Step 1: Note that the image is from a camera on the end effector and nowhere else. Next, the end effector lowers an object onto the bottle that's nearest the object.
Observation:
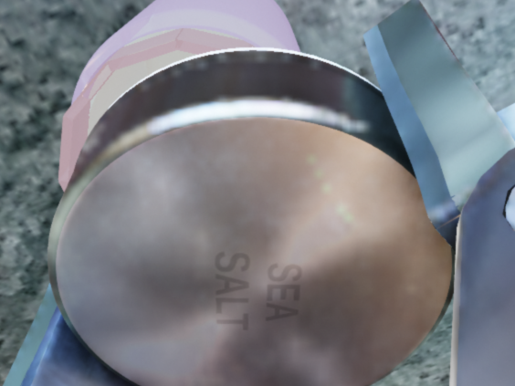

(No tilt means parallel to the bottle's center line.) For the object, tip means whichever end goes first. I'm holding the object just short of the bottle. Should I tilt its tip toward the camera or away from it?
Away from the camera.
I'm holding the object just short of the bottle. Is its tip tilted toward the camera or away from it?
Toward the camera.
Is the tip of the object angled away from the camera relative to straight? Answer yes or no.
no
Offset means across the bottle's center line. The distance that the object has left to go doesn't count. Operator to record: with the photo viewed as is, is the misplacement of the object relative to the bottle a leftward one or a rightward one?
Rightward
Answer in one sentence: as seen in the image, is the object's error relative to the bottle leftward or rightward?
Its error is rightward.
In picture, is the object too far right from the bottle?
Yes
